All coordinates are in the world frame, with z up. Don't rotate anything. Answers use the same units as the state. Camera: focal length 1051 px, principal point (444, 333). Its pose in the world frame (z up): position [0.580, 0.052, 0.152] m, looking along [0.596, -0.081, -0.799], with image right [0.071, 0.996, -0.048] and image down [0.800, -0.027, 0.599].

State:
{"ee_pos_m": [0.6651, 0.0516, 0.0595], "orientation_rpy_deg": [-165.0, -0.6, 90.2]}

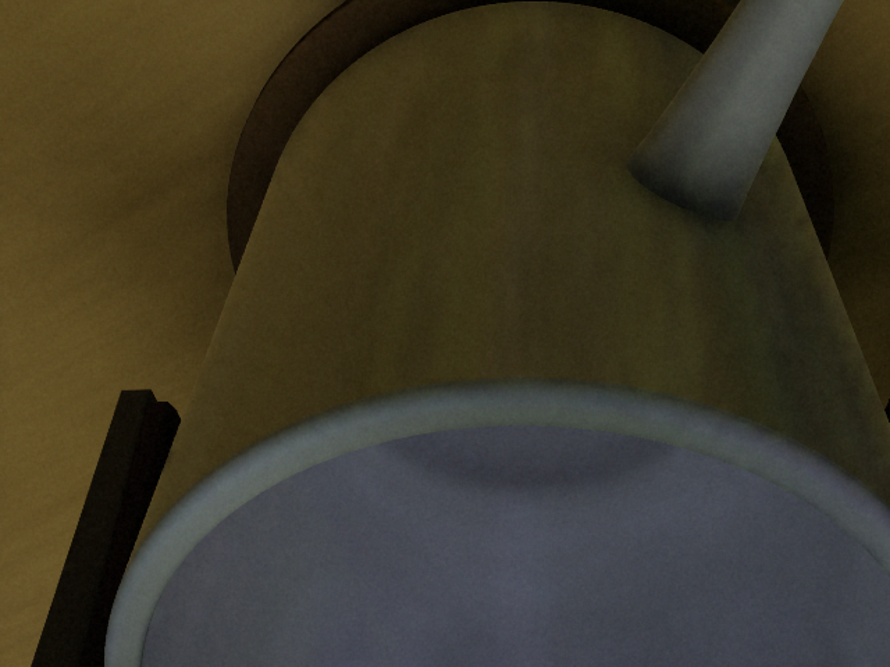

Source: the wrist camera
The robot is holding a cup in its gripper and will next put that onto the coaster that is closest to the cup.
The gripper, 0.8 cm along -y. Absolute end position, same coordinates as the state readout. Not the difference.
[0.6651, 0.0436, 0.0595]
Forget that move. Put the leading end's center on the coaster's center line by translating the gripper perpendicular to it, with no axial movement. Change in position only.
[0.0009, -0.0003, 0.0000]
